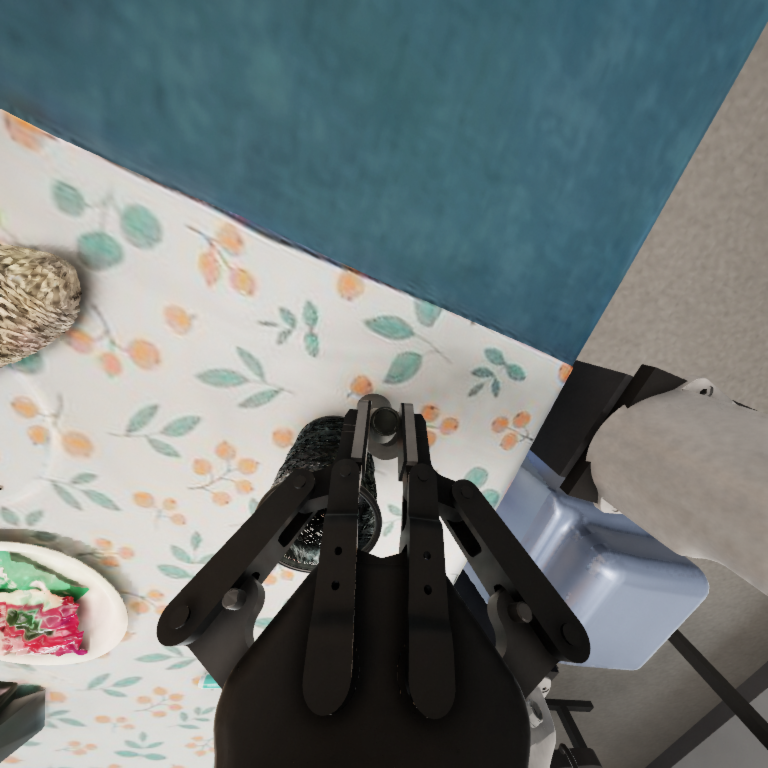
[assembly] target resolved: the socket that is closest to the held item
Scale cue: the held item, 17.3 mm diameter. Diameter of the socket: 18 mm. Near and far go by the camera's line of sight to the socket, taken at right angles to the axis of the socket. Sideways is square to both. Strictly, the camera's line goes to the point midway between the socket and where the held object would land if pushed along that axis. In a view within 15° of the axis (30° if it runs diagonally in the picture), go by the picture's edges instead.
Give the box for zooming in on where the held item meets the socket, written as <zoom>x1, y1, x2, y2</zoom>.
<zoom>310, 370, 430, 490</zoom>
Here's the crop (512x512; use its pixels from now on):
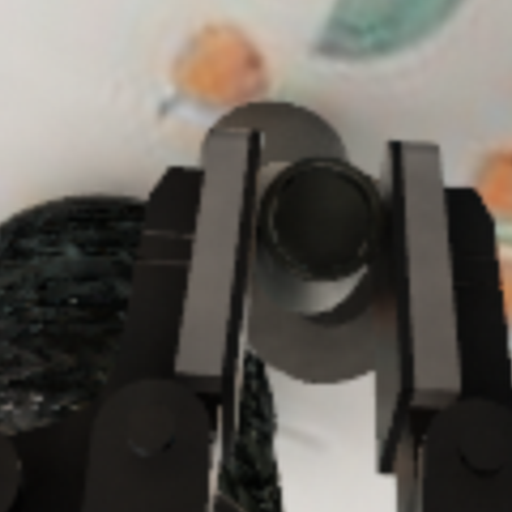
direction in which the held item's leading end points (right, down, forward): [-0.06, 0.31, 0.95]
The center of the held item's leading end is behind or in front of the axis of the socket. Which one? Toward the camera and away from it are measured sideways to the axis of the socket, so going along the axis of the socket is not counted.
in front
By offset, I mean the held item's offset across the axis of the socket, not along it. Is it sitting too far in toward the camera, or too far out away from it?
Too far in toward the camera
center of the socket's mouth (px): (332, 275)
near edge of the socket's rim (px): (287, 257)
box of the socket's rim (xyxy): [283, 224, 379, 326]
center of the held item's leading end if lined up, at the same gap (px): (366, 289)
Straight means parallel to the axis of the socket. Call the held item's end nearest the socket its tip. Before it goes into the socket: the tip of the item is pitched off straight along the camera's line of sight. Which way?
Away from the lens
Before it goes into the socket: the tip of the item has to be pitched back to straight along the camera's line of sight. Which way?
Toward the lens
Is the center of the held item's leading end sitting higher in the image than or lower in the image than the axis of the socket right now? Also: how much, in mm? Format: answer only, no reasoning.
higher, 1 mm
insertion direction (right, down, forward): [-0.30, 0.06, 0.95]
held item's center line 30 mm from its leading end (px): (318, 229)
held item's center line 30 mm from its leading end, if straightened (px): (371, 284)
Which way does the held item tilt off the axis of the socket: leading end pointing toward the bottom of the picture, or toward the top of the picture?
down
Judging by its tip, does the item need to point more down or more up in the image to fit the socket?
up
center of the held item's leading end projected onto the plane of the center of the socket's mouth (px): (277, 247)
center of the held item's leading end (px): (306, 258)
